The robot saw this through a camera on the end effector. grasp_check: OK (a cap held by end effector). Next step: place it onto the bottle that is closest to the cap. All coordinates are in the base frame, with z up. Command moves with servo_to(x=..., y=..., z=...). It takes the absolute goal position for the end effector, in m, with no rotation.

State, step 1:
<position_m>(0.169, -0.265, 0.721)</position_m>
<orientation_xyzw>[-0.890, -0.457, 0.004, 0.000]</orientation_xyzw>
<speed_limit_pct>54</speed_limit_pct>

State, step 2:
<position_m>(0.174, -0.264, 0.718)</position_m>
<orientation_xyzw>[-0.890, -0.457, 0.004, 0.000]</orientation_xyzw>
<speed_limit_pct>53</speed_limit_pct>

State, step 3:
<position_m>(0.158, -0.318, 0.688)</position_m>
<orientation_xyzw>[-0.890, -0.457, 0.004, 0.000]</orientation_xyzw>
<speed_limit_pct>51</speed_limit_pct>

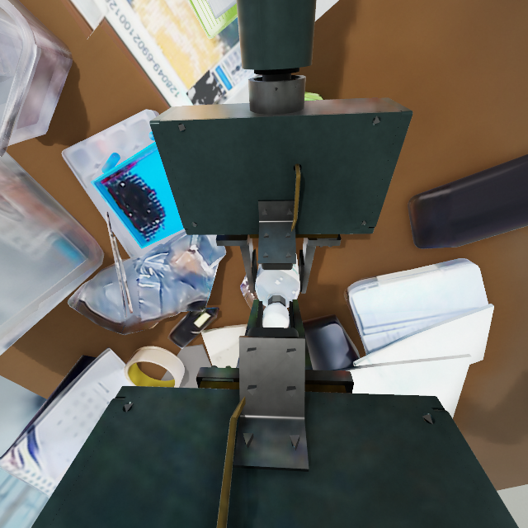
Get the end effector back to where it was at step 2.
servo_to(x=0.174, y=-0.264, z=0.718)

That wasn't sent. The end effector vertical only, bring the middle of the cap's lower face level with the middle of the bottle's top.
servo_to(x=0.158, y=-0.318, z=0.676)

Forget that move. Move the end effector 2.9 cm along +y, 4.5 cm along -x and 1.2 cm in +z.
servo_to(x=0.113, y=-0.289, z=0.700)
